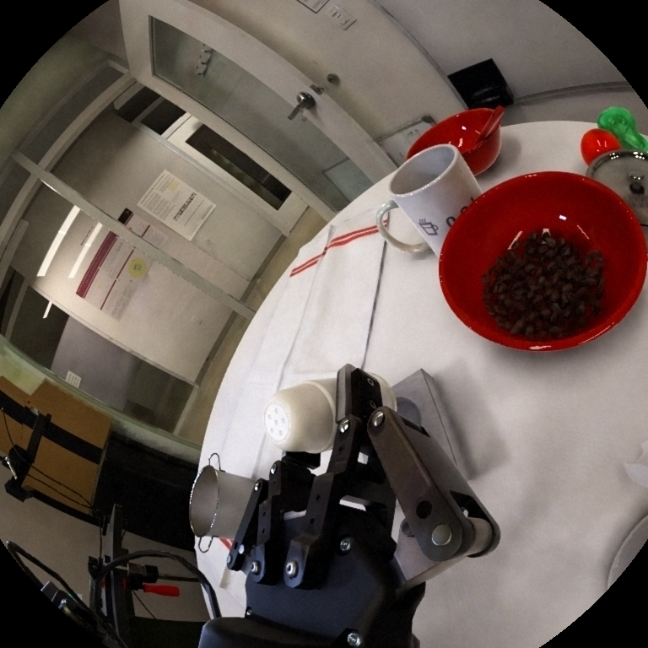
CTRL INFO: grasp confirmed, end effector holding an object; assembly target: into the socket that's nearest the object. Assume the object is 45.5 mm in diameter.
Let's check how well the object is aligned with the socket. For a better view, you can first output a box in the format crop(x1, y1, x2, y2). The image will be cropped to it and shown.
crop(240, 290, 480, 530)
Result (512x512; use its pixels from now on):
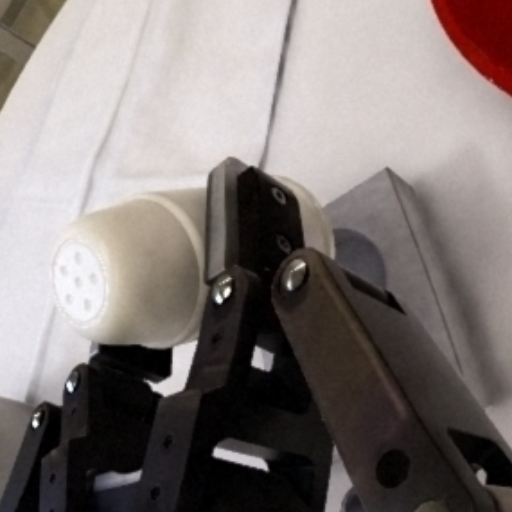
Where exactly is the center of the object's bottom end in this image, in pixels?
(269, 248)
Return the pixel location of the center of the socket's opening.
(327, 290)
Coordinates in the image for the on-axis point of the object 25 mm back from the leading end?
(218, 258)
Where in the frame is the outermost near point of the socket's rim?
(379, 312)
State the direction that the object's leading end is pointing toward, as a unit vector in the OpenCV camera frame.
[0.67, 0.13, 0.73]
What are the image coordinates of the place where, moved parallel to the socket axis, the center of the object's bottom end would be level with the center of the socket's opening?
(341, 280)
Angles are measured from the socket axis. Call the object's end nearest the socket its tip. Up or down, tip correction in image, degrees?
Down 20°
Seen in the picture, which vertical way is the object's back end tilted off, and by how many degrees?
Down, 20°
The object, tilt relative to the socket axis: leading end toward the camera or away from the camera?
away
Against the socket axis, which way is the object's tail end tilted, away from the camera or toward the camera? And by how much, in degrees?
toward, 14 degrees
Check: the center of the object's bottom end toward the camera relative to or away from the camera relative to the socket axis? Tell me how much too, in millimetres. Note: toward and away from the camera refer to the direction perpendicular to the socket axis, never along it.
toward, 3.7 mm
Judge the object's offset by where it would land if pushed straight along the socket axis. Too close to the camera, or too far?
Too close.
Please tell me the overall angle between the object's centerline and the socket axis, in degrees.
24 degrees
